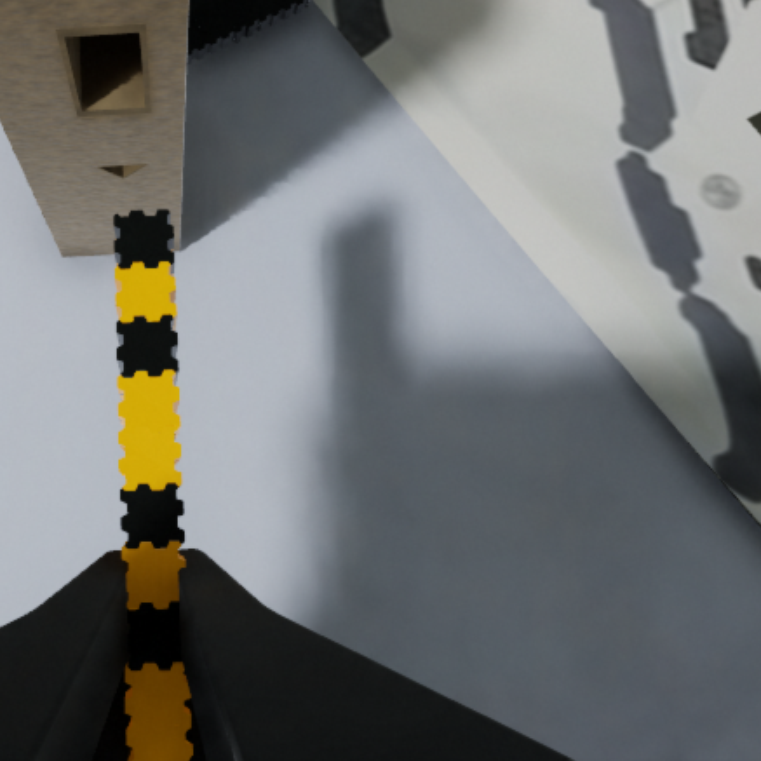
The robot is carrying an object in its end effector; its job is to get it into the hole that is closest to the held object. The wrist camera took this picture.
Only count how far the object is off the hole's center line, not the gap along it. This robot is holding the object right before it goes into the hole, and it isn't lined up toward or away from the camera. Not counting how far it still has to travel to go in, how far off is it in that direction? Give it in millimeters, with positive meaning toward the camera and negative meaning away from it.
-5 mm
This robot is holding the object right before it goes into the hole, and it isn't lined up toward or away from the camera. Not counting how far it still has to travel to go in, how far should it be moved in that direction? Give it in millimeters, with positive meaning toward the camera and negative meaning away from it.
+5 mm
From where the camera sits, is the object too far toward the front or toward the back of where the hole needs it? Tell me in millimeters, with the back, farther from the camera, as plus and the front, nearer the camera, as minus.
+5 mm
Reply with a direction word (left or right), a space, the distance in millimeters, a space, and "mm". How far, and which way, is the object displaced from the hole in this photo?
right 4 mm
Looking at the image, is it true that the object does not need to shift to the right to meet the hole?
Yes
